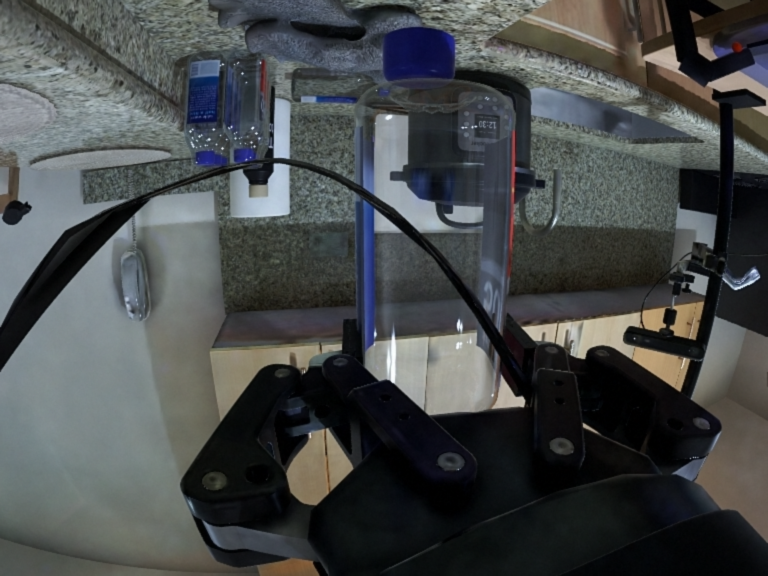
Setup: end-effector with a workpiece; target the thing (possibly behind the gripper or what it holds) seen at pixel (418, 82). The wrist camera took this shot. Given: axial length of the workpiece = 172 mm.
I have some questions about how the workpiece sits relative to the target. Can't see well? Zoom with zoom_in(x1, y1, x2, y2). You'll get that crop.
zoom_in(270, 40, 550, 320)
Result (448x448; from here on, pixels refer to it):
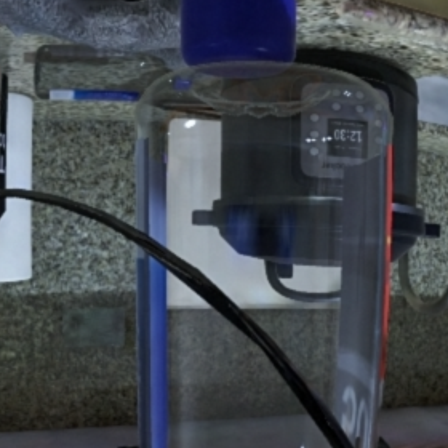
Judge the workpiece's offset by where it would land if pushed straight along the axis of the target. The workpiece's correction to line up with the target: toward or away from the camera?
Away
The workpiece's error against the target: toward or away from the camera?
Toward
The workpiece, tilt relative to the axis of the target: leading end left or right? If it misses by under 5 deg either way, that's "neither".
neither
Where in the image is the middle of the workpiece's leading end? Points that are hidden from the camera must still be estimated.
[260, 84]
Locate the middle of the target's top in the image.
[238, 67]
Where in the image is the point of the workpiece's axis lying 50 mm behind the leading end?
[259, 275]
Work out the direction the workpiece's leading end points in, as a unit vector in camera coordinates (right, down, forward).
[0.00, -0.97, -0.25]
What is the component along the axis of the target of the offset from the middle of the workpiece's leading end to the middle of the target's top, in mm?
6.3 mm
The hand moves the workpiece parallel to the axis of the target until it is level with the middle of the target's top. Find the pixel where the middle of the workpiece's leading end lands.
[260, 62]
